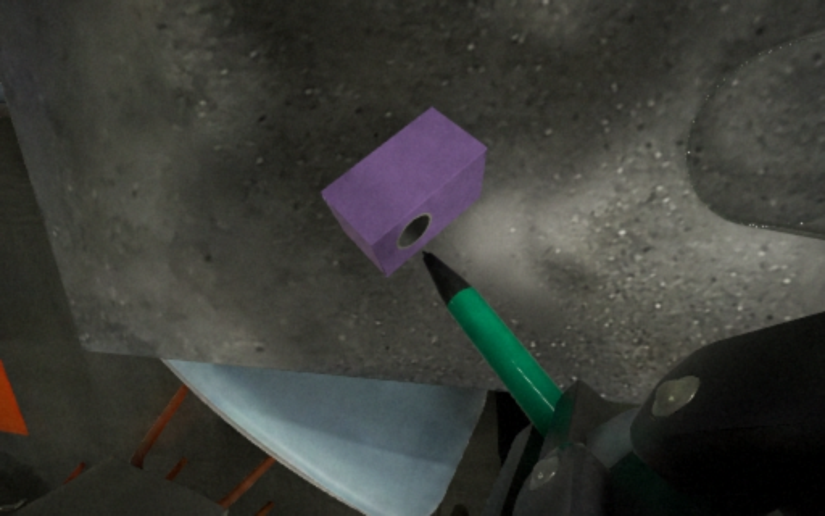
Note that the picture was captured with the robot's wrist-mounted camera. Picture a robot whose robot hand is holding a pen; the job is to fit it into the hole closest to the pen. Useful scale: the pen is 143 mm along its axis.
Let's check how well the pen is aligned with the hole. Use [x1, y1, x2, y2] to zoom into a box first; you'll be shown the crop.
[340, 160, 510, 330]
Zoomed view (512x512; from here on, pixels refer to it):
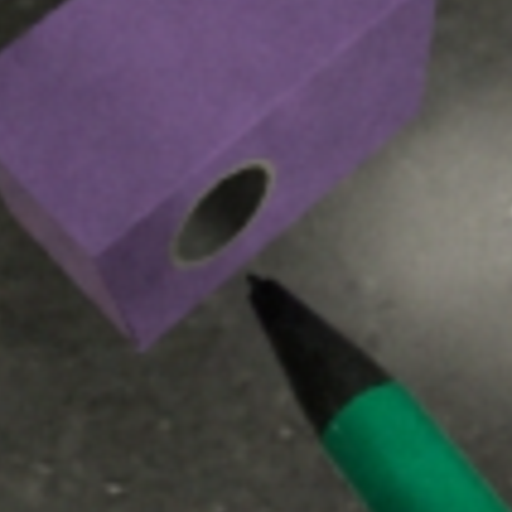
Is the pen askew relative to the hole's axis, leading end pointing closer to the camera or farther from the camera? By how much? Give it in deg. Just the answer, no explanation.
farther, 18 deg
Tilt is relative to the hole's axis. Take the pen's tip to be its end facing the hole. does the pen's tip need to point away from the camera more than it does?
no
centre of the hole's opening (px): (222, 214)
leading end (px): (250, 275)
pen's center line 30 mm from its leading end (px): (399, 463)
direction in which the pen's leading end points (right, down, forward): [-0.47, -0.63, 0.62]
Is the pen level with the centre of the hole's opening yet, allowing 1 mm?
no
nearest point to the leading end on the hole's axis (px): (268, 258)
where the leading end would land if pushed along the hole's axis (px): (205, 231)
